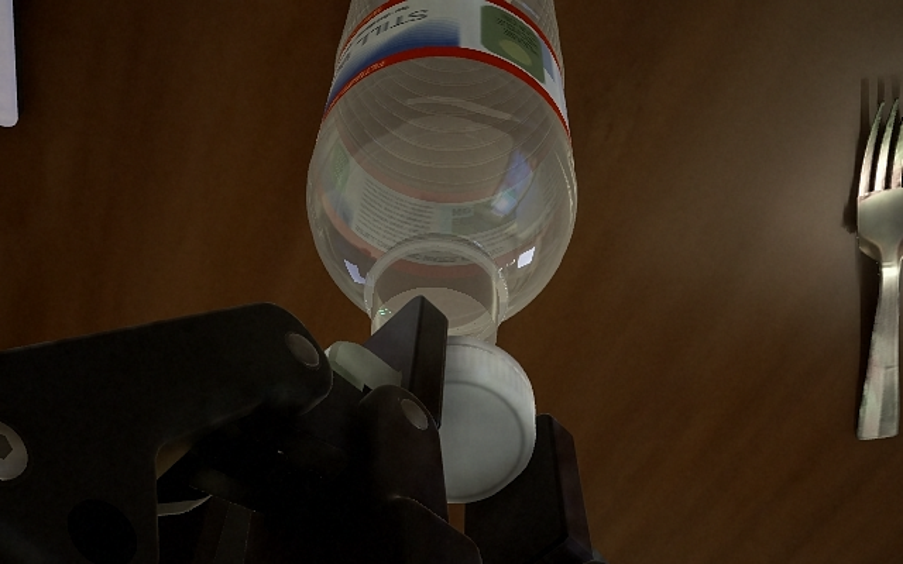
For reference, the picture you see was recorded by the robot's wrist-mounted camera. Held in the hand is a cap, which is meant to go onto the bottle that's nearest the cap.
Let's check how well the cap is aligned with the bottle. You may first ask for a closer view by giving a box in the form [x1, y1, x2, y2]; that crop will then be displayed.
[270, 200, 610, 540]
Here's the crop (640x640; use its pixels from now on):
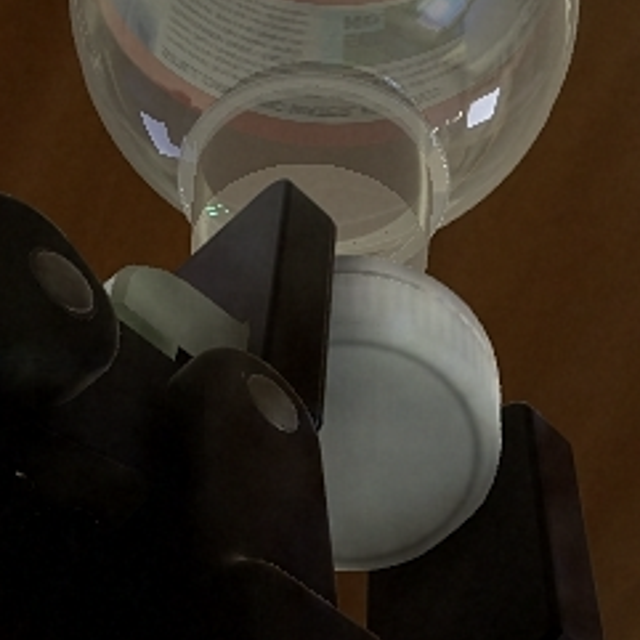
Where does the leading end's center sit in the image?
x=349, y=385
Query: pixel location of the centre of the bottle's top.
x=309, y=254
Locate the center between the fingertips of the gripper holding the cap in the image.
x=350, y=370
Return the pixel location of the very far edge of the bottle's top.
x=306, y=340
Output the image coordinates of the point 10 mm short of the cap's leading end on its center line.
x=347, y=443
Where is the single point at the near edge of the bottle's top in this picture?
x=312, y=162
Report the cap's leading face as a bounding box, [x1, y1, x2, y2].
[200, 253, 498, 508]
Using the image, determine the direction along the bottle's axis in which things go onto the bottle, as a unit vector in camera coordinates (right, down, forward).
[0.03, -0.63, 0.78]
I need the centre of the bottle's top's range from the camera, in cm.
18.3 cm
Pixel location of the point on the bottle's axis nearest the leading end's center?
x=302, y=372
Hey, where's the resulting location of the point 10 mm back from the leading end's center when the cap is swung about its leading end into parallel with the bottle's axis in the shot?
x=346, y=464
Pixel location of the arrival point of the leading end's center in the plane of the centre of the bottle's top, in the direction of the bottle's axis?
x=352, y=267
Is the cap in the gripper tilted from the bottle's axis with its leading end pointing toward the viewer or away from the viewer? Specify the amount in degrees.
15 deg away
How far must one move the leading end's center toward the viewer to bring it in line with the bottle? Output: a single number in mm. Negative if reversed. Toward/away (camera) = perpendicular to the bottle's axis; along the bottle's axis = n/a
1
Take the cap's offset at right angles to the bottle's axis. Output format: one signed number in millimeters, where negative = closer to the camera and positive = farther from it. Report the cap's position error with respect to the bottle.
1
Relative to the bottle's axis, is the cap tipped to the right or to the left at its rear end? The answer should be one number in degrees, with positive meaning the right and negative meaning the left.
0
